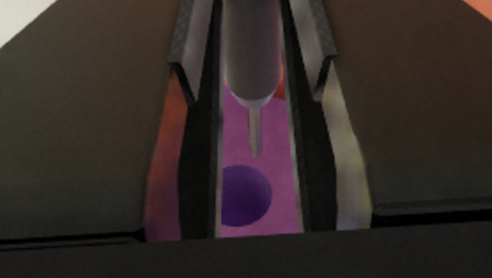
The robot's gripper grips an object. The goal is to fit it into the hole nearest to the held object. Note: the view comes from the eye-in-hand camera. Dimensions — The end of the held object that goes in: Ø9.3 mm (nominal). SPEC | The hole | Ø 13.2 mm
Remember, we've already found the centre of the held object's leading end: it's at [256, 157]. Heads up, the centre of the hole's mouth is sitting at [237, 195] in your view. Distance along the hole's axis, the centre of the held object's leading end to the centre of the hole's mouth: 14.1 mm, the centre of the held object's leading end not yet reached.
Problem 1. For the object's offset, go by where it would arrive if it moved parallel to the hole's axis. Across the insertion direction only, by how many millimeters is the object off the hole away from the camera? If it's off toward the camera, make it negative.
-1.4 mm
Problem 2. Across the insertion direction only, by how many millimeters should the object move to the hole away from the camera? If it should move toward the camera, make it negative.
+1.4 mm
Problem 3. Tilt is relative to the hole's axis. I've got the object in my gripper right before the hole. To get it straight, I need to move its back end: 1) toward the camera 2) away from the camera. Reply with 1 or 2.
2
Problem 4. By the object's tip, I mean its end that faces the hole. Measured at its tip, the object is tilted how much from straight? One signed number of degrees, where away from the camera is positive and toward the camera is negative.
+8°
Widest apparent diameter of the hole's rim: 70 px
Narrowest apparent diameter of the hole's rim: 61 px
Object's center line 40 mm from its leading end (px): [251, 37]
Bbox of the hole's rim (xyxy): [202, 164, 272, 226]
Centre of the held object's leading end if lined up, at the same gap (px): [235, 151]
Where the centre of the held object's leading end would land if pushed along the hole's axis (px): [257, 200]
